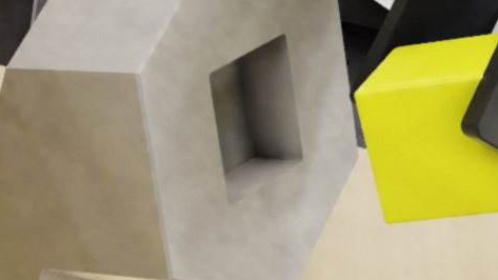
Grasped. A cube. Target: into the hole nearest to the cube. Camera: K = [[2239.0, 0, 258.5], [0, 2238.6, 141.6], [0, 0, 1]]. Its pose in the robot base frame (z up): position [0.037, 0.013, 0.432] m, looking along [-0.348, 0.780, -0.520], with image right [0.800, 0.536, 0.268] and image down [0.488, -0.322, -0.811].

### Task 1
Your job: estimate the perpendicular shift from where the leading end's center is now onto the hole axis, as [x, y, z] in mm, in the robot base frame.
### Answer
[-1.0, -0.2, 1.9]
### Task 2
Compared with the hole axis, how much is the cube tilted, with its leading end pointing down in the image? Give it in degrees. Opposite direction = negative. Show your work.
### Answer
Leading end at (389, 134)
10 mm back along its center line: (434, 129)
If it were straight, that would be at (430, 136)
The difference has a component of 8.0 px up in the image
At about 4.82 px/mm, that's 8.0 / 4.82 = 1.7 mm
Its tail end leans asin(1.7 / 10) = 10° that way, so its leading end points down in the image
So: 10
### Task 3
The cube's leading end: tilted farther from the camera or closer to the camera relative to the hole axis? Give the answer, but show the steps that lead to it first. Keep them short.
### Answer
Leading end at (389, 134)
10 mm back along its center line: (434, 129)
If it were straight, that would be at (430, 136)
The difference has a component of 4.1 px farther from the camera
At about 2.35 px/mm, that's 4.1 / 2.35 = 1.7 mm
Its tail end leans asin(1.7 / 10) = 10° that way, so its leading end points closer to the camera
So: Closer
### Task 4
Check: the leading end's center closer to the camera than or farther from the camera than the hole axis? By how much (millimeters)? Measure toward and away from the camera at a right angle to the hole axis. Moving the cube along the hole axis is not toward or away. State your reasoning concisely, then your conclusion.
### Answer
Leading end at (389, 134), hole at (257, 118)
Gap along the axis ≈ 32.6 mm
Pushed straight in, it lands at (259, 127)
Its miss has a component of 2.4 px farther from the camera
Scale that way ≈ 2.54 px/mm
Offset = 2.4 / 2.54 = 0.9 mm
So: Farther, 0.9 mm
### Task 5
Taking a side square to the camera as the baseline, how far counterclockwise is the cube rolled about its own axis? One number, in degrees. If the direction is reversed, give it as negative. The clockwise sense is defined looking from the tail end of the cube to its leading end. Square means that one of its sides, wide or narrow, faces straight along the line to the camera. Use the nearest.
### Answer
18
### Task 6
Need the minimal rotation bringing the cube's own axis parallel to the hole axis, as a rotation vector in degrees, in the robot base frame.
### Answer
[6, 6, -11]
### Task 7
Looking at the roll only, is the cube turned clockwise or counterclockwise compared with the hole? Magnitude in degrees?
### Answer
Counterclockwise, 2 degrees
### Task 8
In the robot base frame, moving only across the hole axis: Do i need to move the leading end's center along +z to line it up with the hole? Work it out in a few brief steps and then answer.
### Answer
Move down in the image ≈ -1.9 mm, along [0.44, -0.34, -0.83]
Move farther from the camera ≈ -1.0 mm, along [0.16, 0.94, -0.30]
z: -1.9 × -0.83 + -1.0 × -0.3 = 1.9 mm
So: Yes
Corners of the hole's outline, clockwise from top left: (208, 74), (285, 32), (303, 160), (228, 207)
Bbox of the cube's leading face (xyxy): [352, 46, 423, 226]
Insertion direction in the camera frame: [-0.83, -0.05, 0.55]
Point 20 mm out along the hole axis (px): (336, 122)
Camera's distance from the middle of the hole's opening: 48.6 cm
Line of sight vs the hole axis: 56 degrees
